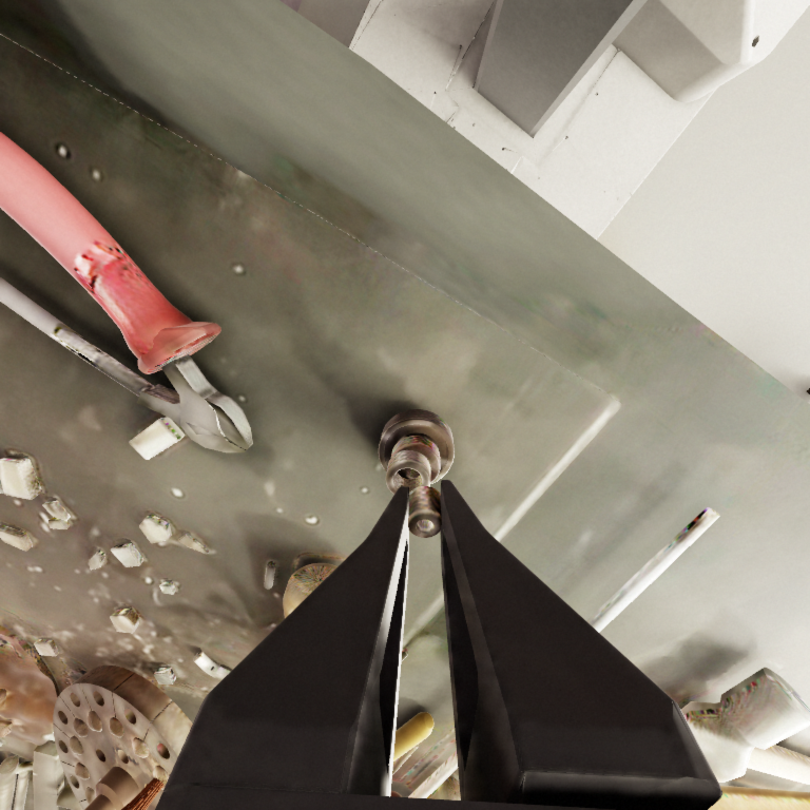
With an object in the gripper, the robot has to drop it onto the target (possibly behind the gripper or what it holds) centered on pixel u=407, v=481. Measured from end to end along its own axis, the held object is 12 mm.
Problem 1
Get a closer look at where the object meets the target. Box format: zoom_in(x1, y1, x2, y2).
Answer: zoom_in(350, 430, 480, 560)
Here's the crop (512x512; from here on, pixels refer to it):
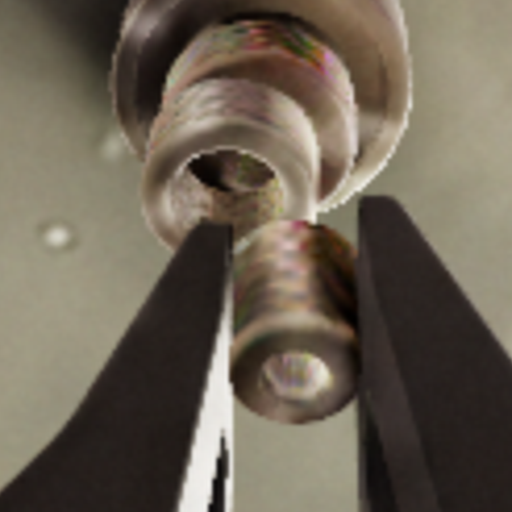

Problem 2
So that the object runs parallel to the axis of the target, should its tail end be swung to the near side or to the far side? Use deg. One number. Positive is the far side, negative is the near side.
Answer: -6.8

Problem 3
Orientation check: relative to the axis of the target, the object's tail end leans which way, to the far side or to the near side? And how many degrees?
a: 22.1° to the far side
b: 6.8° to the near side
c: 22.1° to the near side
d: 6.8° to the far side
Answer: d

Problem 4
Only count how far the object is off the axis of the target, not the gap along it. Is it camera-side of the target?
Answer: No.

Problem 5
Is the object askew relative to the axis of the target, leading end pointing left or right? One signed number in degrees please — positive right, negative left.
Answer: -1.3

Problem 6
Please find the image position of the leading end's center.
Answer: (294, 265)

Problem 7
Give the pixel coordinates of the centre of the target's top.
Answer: (228, 202)

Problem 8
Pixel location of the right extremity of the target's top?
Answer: (319, 207)

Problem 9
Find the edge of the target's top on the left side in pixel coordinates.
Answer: (137, 197)

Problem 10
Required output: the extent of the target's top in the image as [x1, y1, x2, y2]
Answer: [138, 125, 317, 276]

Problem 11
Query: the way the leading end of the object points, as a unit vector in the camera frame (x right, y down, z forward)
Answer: [0.04, -0.48, 0.88]

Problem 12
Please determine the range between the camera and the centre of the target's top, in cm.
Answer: 12.6 cm

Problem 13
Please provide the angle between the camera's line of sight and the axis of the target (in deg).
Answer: 34.1

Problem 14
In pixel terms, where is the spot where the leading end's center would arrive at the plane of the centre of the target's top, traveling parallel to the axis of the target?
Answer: (294, 222)

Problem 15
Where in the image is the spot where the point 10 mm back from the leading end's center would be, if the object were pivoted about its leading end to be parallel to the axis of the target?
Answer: (293, 343)

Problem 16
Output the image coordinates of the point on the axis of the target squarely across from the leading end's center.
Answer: (224, 244)
